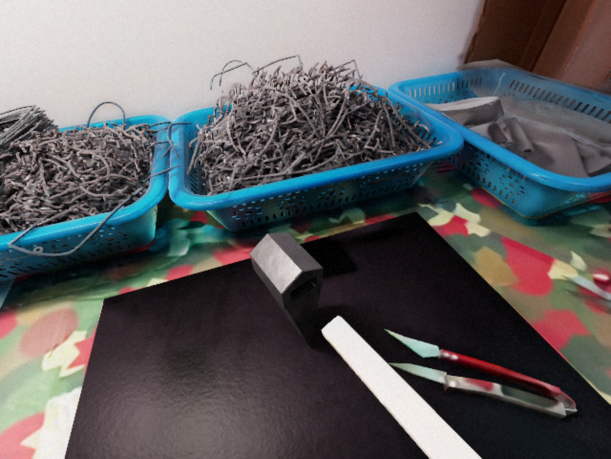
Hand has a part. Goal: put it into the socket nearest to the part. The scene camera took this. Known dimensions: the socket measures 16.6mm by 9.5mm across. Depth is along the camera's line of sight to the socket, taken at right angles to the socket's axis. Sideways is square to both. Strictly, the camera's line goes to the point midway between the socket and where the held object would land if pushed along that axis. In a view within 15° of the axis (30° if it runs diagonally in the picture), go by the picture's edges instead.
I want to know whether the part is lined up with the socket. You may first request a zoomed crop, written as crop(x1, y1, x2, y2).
crop(250, 250, 420, 420)
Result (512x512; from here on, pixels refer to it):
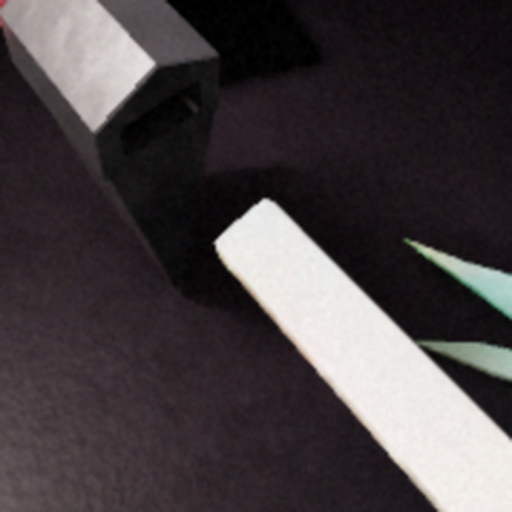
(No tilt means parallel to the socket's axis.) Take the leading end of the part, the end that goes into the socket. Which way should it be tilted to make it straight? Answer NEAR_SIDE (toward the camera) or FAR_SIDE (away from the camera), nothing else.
NEAR_SIDE
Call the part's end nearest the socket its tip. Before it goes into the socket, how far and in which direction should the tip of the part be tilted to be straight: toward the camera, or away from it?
8.9° toward the camera
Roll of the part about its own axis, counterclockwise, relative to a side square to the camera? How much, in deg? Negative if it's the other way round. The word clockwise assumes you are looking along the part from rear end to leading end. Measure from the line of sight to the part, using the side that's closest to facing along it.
-10.8
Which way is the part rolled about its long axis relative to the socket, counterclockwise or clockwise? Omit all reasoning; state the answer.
Counterclockwise
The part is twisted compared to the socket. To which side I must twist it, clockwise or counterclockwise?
Clockwise
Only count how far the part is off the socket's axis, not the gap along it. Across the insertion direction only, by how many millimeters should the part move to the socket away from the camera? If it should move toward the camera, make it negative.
-4.6 mm
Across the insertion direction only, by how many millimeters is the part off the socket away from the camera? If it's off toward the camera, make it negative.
+4.6 mm
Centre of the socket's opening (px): (162, 118)
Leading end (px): (241, 224)
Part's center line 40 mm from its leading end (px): (439, 437)
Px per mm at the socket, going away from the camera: 2.8
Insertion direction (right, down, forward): [-0.59, -0.54, 0.60]
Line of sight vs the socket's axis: 61.8 degrees
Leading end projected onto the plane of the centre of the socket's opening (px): (163, 134)
